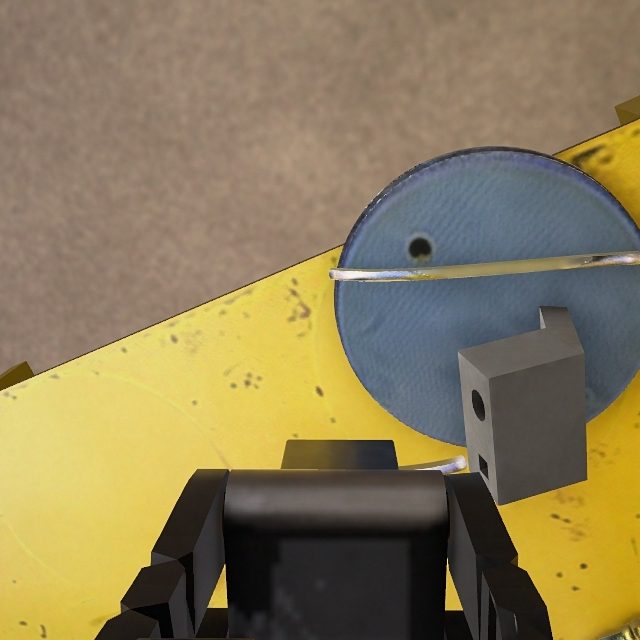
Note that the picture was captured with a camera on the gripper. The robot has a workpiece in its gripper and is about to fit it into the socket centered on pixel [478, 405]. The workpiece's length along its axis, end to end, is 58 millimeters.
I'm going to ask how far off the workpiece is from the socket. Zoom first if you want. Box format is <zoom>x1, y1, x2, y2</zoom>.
<zoom>380, 380, 620, 620</zoom>
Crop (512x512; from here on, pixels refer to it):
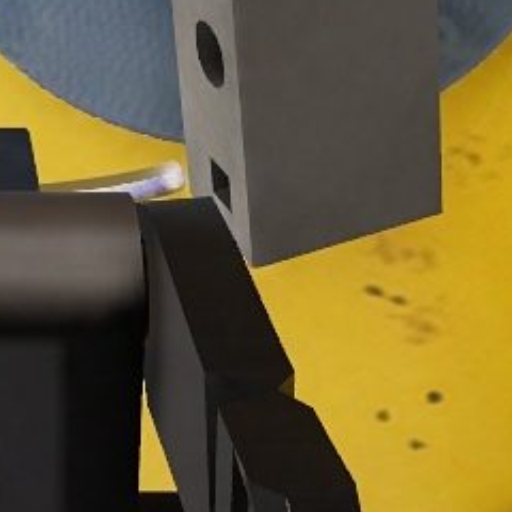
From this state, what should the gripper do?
Tilt the workpiece's tail end 8° toward the bottom of the picture, pivoting on its leading end. Move the workpiece 11.8 mm toward the top of the picture and 6.1 mm away from the viewer. Then push it straight in.
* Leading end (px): (183, 175)
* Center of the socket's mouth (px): (209, 54)
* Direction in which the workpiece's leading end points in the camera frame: [0.99, -0.10, 0.13]
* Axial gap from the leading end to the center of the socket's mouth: 9.0 mm
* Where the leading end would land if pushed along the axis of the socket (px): (261, 153)
